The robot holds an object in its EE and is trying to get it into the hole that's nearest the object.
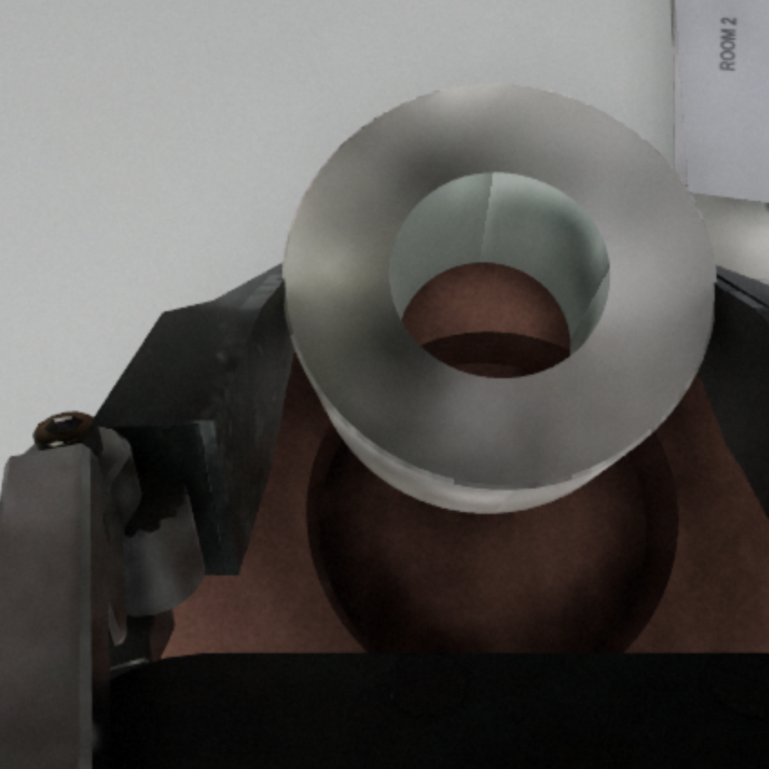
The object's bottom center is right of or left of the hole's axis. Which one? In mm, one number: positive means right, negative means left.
-1.3
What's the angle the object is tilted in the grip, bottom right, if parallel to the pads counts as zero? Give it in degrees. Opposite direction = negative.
0
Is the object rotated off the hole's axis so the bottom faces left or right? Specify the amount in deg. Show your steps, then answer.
Bottom at [483, 342]
30 mm back along its center line: [497, 279]
If it were straight, that would be at [501, 277]
The difference has a component of 4.3 px left
At about 6.78 px/mm, that's 4.3 / 6.78 = 0.6 mm
Its top leans asin(0.6 / 30) = 1° that way, so its bottom points right
Final answer: Right, 1 degree
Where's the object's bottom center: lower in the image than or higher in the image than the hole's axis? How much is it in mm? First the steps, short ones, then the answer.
Bottom at [483, 342], hole at [493, 507]
Gap along the axis ≈ 0.9 mm
Pushed straight in, it lands at [483, 344]
Its miss has a component of 163.0 px up in the image
Scale that way ≈ 5.4 px/mm
Offset = 163.0 / 5.4 = 30.2 mm
Final answer: Higher, 30.2 mm
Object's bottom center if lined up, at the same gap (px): [493, 506]
